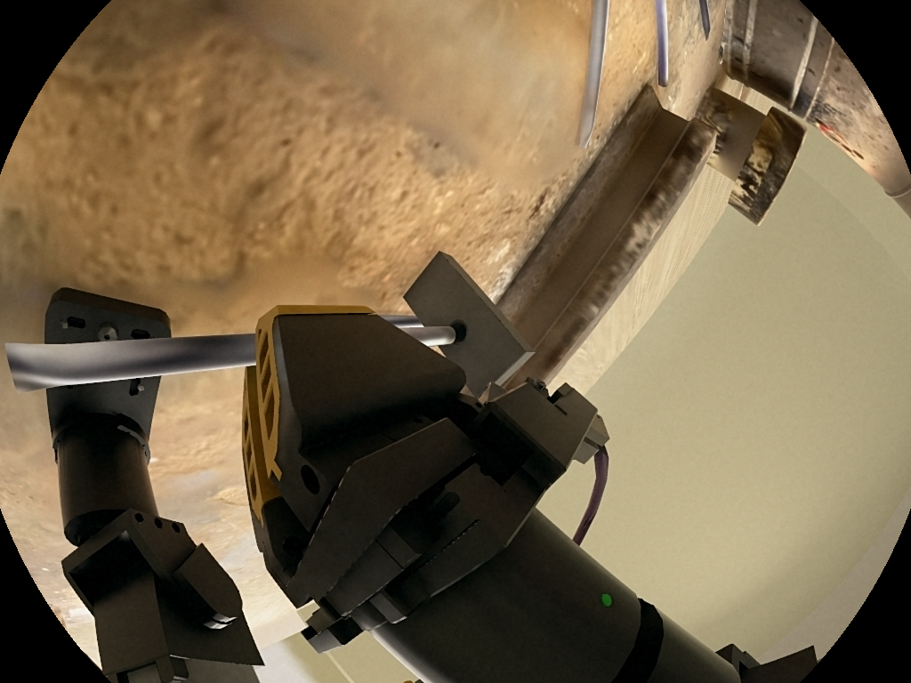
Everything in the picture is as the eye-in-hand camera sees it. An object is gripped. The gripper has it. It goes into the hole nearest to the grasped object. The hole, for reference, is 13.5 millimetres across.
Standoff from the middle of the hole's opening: 10 mm

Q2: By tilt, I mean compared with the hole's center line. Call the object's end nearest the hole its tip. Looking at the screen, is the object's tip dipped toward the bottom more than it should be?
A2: No

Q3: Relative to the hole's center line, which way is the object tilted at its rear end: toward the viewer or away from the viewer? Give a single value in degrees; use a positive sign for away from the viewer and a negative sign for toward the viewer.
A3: -2

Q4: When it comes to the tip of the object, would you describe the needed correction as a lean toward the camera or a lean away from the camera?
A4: Toward
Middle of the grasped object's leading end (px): x=448, y=335
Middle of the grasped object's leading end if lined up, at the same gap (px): x=448, y=331
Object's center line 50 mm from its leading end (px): x=395, y=338

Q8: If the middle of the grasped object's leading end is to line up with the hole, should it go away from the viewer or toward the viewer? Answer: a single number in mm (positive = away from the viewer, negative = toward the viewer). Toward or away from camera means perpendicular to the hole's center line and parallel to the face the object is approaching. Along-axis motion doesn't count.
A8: 0
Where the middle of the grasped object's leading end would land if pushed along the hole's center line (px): x=457, y=335
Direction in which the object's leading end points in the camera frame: [0.52, -0.05, 0.85]
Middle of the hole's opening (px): x=457, y=332
